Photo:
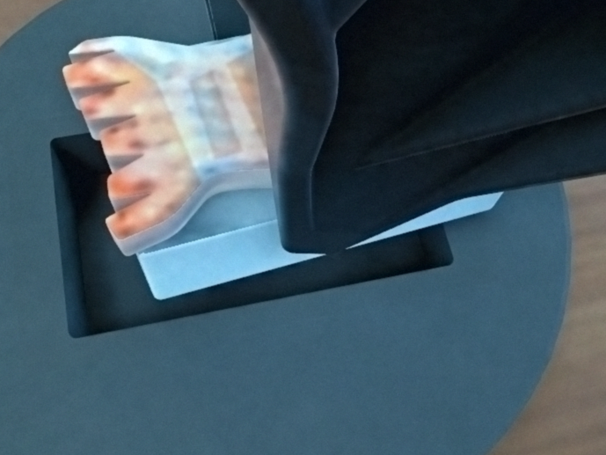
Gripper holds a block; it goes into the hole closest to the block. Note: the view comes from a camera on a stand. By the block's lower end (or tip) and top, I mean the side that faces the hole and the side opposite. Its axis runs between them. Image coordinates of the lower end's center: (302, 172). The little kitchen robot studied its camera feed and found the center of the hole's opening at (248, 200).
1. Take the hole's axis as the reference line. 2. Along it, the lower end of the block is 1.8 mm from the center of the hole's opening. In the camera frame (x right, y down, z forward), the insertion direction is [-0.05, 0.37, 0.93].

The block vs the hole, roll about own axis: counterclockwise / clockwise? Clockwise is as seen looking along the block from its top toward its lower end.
counterclockwise
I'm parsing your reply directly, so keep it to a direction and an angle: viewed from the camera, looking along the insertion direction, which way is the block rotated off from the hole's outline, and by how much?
counterclockwise 5°
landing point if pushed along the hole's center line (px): (302, 176)
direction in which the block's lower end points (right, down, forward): [-0.07, 0.39, 0.92]
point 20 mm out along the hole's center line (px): (244, 147)
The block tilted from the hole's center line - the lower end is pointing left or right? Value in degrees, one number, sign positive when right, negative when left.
-1
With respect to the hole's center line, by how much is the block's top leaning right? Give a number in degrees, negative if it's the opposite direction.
1
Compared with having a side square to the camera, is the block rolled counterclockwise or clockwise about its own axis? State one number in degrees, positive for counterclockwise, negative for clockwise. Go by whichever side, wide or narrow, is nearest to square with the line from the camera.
24
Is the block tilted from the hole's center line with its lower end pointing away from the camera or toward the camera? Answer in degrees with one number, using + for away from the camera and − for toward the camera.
-1
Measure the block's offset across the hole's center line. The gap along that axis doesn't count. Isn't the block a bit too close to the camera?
No
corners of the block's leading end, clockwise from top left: (112, 135), (425, 64), (493, 210), (155, 303)
